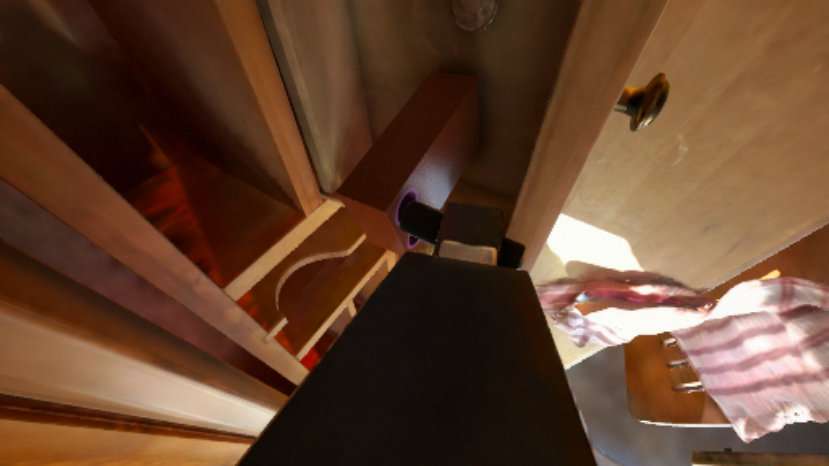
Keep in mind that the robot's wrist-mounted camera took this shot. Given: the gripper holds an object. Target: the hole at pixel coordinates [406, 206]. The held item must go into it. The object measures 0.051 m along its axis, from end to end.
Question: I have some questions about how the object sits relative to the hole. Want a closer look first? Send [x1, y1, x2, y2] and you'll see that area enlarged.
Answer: [300, 80, 540, 320]
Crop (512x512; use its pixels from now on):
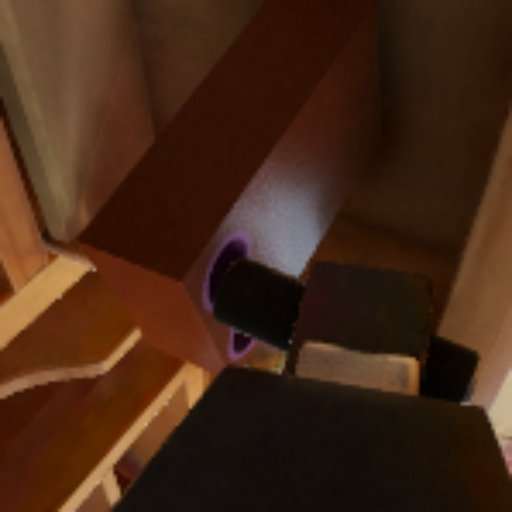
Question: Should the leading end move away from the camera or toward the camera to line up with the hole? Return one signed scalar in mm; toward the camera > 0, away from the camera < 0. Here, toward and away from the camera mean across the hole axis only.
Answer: -8
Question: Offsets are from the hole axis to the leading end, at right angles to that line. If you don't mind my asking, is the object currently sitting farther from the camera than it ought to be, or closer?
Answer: closer
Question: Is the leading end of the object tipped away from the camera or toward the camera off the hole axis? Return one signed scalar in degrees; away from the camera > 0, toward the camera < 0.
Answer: -4.7
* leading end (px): [227, 287]
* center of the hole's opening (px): [228, 271]
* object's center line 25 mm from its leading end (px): [341, 332]
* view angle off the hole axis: 62.4°
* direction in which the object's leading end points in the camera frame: [-0.87, -0.36, 0.34]
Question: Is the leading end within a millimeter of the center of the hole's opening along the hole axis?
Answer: no
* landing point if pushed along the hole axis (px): [205, 279]
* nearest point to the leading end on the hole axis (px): [249, 279]
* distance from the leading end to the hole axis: 9 mm
